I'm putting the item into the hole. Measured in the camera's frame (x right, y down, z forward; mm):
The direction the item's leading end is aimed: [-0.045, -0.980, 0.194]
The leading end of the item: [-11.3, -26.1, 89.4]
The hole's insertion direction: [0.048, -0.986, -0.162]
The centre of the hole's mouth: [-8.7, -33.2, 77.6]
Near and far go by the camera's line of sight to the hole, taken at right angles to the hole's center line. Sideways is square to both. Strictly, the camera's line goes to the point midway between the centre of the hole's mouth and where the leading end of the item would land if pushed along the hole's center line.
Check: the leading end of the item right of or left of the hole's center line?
Left

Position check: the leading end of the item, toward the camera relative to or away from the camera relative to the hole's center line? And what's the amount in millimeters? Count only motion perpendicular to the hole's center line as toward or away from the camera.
Away, 11 mm

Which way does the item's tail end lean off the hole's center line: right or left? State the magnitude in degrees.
Right, 3°

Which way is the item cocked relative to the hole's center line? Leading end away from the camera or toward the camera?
Away
